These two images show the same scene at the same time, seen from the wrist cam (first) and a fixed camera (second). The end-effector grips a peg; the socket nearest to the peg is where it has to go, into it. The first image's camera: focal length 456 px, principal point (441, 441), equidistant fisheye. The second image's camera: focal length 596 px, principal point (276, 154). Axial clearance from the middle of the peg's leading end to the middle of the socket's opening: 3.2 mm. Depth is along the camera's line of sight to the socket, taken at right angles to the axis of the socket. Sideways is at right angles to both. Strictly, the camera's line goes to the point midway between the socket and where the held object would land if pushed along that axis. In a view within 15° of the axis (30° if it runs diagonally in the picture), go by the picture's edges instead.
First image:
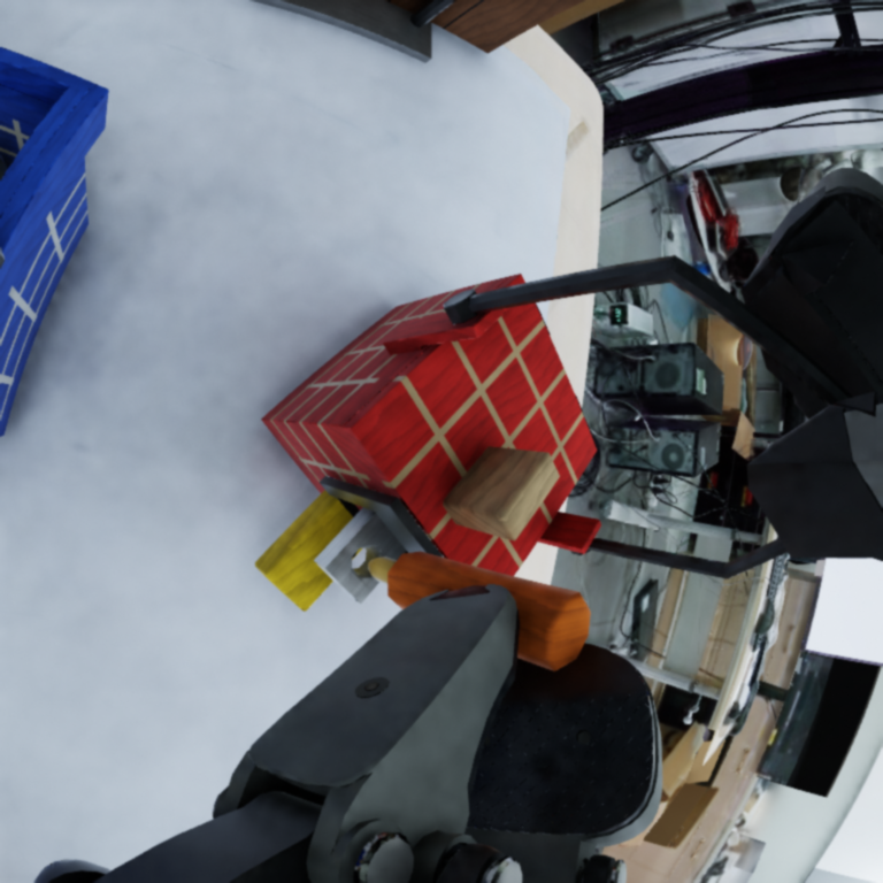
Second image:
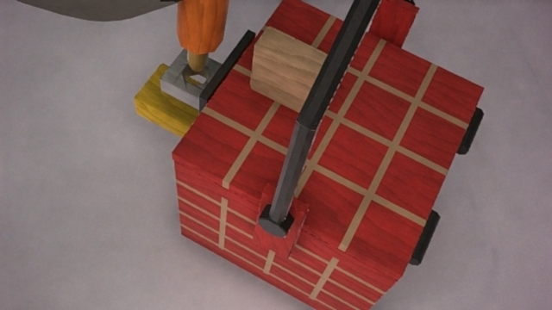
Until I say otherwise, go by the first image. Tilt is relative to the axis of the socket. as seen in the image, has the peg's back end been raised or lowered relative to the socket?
it's been raised.
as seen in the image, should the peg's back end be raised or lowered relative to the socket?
it should be lowered.
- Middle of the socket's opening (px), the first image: (365, 562)
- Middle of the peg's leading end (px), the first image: (372, 565)
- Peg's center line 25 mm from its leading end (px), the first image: (436, 589)
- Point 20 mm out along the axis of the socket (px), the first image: (411, 586)
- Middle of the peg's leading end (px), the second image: (196, 67)
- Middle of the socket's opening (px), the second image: (196, 73)
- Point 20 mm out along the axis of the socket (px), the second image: (195, 34)
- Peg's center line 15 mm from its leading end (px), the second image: (199, 38)
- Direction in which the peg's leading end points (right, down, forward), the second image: [-0.17, 0.47, 0.87]
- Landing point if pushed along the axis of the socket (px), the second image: (196, 73)
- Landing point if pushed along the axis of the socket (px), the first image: (366, 561)
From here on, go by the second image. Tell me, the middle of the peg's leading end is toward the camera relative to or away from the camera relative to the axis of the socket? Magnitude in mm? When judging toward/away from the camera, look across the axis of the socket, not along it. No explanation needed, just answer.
0.1 mm toward
